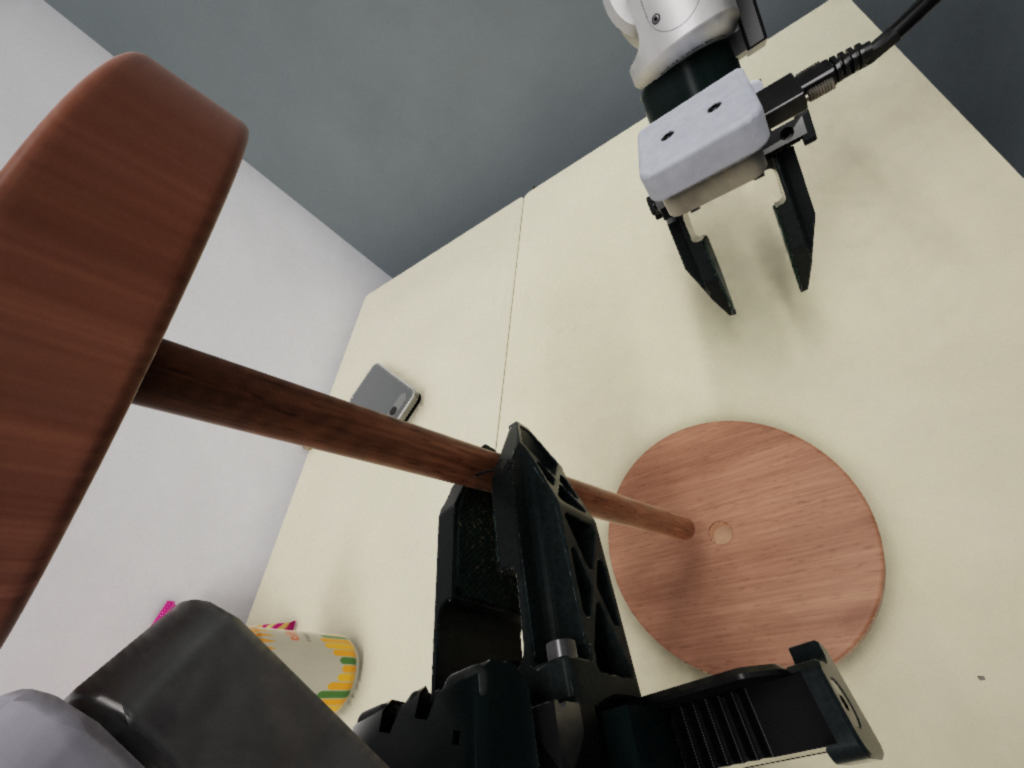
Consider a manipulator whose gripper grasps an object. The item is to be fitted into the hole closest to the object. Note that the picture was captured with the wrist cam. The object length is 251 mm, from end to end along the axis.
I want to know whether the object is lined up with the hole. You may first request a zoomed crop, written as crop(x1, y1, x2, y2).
crop(640, 460, 760, 580)
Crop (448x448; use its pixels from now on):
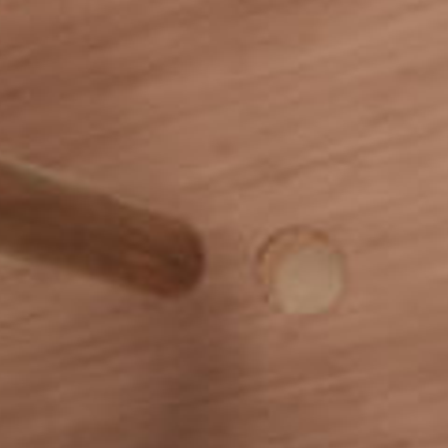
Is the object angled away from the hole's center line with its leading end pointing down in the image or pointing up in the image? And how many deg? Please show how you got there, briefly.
Leading end at (165, 255)
30 mm back along its center line: (76, 230)
If it were straight, that would be at (87, 199)
The difference has a component of 26.6 px down in the image
At about 7.68 px/mm, that's 26.6 / 7.68 = 3.5 mm
Its tail end leans asin(3.5 / 30) = 7° that way, so its leading end points up in the image
Final answer: Up, 7°
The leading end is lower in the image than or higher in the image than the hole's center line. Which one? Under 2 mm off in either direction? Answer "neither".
Lower
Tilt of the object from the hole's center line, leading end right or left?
Right
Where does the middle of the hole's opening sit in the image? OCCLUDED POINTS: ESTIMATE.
(299, 271)
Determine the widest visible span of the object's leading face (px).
90 px
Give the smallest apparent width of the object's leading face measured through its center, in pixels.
80 px
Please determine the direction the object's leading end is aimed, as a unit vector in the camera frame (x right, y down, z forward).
[0.66, 0.34, 0.67]
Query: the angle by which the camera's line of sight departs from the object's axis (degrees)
22°
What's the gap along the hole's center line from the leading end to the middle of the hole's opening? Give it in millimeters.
35.7 mm
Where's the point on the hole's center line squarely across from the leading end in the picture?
(227, 211)
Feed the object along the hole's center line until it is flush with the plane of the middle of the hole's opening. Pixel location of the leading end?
(242, 311)
